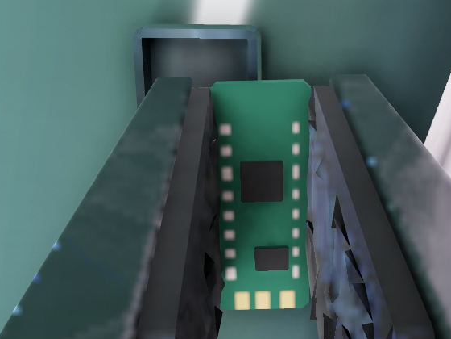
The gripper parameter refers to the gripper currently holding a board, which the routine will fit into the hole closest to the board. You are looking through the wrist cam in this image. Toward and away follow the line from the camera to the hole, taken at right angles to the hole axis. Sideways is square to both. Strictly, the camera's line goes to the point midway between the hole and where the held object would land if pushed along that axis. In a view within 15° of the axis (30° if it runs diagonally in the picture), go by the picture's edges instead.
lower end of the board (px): (261, 199)
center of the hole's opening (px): (199, 160)
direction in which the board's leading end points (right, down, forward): [-0.01, -0.38, 0.93]
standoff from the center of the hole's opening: 0.7 cm
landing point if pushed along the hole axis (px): (269, 178)
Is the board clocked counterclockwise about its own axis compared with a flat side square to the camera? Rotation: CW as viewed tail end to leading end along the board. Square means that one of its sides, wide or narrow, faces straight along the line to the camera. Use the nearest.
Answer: no
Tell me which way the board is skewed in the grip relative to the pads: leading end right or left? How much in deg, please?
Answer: 0°
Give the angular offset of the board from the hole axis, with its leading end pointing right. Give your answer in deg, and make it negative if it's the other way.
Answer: -10
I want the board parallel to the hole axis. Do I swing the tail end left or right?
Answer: left
